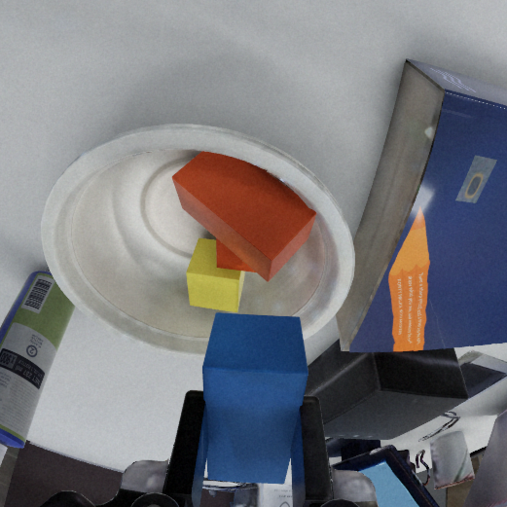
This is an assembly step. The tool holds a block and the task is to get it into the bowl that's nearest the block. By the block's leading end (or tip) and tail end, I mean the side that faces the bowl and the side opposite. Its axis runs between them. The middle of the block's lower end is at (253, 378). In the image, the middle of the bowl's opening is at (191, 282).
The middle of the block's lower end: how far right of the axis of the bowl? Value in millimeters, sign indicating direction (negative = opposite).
31
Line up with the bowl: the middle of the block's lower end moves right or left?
Left
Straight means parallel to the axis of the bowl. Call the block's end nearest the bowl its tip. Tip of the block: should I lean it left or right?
Left.
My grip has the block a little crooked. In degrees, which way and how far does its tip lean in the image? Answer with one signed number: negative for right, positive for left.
-3°
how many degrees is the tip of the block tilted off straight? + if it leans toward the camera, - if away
-22°
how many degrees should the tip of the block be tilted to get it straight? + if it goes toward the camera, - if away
+22°
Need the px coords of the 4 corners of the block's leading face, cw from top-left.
(215, 311), (300, 316), (282, 428), (216, 424)
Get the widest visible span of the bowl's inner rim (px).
286 px
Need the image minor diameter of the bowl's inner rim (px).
200 px
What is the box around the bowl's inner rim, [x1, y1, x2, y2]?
[55, 150, 339, 355]
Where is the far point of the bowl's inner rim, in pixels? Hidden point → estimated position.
(191, 354)
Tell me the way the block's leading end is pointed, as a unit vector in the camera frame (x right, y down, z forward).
[0.07, -0.34, 0.94]
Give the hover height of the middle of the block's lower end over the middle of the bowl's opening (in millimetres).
48 mm
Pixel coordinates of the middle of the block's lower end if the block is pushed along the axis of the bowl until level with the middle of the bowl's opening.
(256, 286)
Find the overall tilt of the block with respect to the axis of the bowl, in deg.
22°
